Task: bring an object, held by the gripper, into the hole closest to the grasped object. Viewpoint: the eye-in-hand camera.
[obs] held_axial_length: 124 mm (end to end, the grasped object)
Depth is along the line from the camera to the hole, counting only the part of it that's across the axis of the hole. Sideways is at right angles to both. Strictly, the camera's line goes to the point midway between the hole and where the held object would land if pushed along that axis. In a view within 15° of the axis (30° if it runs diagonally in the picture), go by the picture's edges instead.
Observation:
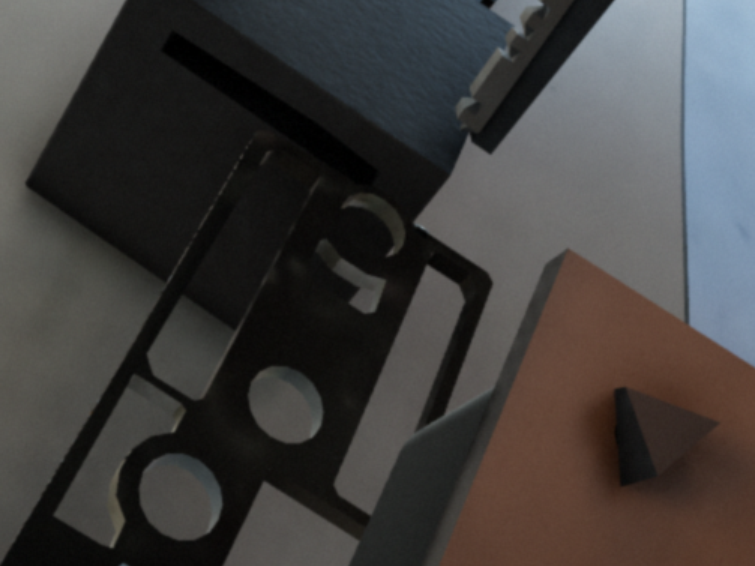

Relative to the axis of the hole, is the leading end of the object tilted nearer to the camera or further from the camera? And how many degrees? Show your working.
If it were straight, the object would be seen about 37° from end-on
It's seen about 49° from end-on
Its back end leans 49 - 37 = 12° further from the camera, so its leading end points nearer to the camera
So: 12° nearer

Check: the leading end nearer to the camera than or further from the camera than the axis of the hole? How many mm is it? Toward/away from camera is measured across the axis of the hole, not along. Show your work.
Leading end at (377, 196), hole at (271, 109)
Gap along the axis ≈ 20.4 mm
Pushed straight in, it lands at (413, 124)
Its miss has a component of 60.7 px nearer to the camera
Scale that way ≈ 5.29 px/mm
Offset = 60.7 / 5.29 = 11.5 mm
So: 11.5 mm nearer

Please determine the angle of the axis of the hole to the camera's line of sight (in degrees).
36

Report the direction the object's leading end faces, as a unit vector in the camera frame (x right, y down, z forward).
[0.38, -0.58, 0.72]
